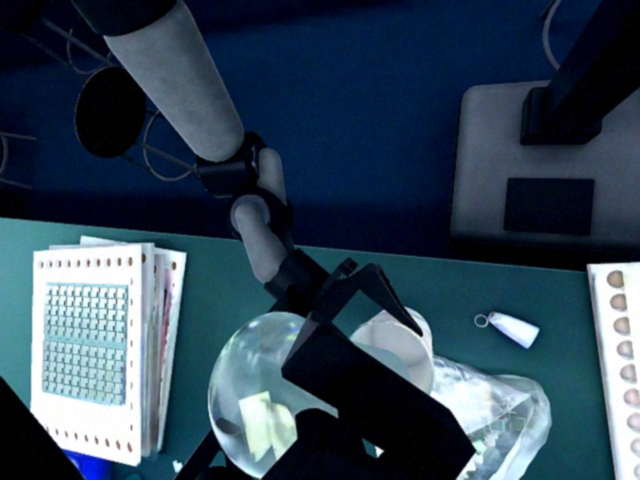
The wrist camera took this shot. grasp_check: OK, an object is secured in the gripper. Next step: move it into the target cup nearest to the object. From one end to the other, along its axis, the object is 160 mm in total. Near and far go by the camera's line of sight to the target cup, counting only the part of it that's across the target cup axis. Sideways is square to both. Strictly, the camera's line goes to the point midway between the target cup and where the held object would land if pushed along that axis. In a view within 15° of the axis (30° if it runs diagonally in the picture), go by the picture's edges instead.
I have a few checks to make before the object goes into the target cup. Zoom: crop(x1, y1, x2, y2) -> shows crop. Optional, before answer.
crop(180, 160, 500, 480)
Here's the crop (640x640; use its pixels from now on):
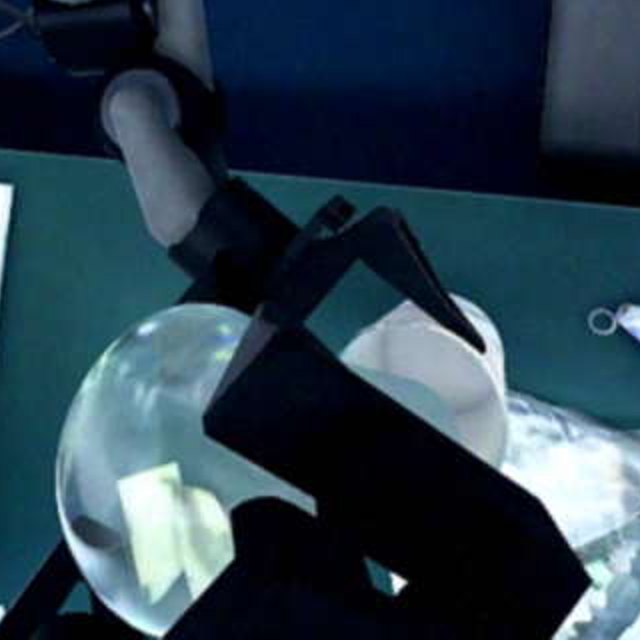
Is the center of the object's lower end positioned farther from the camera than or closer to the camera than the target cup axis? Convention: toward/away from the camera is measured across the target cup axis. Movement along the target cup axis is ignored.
Farther
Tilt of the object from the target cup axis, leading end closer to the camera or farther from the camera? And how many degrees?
7.4° farther
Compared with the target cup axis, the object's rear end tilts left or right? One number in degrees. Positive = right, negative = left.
-22.1
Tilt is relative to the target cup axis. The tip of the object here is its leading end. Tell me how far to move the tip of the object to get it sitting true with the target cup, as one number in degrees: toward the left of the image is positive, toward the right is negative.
22.1°
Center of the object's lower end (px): (403, 442)
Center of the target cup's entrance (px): (409, 415)
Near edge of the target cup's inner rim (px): (446, 334)
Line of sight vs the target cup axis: 20.6°
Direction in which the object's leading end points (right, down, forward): [0.59, 0.30, 0.75]
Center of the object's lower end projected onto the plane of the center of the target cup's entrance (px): (411, 423)
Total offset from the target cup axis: 3.7 mm
